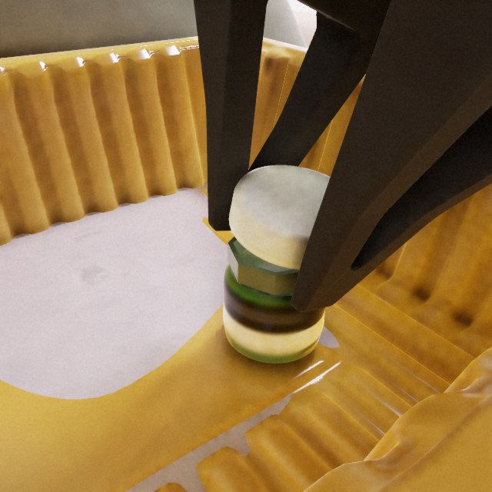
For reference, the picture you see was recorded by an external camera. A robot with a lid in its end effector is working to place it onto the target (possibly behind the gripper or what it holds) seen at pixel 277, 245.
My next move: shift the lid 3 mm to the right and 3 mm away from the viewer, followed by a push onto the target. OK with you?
Not yet. That move goes the wrong way. Swing the lid's rear end 10° to the left and 6° away from the viewer, pivoting on its lower end. Shift the lid 3 mm to the left and 3 mm away from the viewer. Then push it straight on.
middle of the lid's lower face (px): (291, 227)
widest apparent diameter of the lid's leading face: 128 px
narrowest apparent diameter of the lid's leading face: 75 px
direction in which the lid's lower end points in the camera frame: [-0.16, 0.76, 0.64]
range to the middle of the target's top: 13.3 cm
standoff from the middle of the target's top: 8 mm
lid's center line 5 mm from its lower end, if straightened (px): (293, 210)
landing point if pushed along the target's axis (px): (290, 252)
